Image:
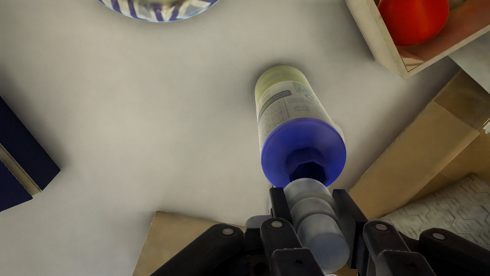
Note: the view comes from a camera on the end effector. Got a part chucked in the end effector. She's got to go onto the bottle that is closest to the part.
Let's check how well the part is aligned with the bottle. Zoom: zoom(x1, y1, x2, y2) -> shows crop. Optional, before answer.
zoom(230, 116, 390, 276)
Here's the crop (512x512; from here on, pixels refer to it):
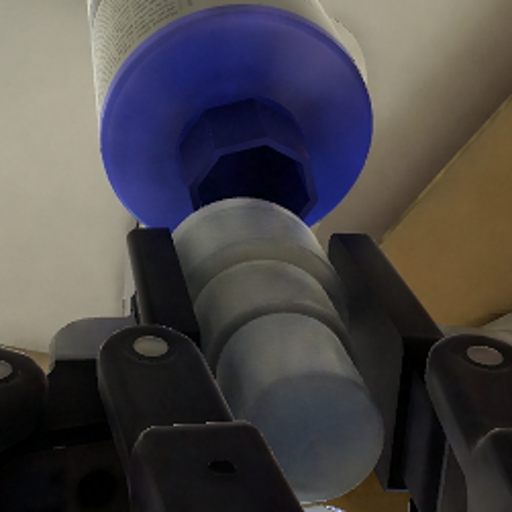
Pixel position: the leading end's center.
(239, 277)
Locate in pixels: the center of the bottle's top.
(253, 194)
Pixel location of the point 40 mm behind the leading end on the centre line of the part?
(294, 405)
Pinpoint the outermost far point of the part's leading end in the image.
(262, 352)
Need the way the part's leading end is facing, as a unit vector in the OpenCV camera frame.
[0.00, -0.21, 0.98]
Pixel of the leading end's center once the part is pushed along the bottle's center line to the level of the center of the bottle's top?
(228, 234)
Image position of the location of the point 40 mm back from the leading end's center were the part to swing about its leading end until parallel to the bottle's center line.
(290, 473)
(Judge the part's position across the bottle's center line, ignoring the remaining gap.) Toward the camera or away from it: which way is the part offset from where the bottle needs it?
Away
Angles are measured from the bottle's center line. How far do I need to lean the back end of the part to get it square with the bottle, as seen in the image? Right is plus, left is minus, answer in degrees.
-4°
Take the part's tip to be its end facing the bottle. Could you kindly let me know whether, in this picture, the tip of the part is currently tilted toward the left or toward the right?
The tip is tilted toward the left.
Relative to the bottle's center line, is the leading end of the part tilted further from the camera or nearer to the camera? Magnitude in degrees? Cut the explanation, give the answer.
Further, 14°
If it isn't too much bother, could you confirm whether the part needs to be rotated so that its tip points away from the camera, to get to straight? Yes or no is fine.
No
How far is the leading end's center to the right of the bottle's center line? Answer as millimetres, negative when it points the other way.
-5.9
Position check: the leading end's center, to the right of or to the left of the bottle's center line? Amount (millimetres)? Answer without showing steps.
Left, 5.9 mm
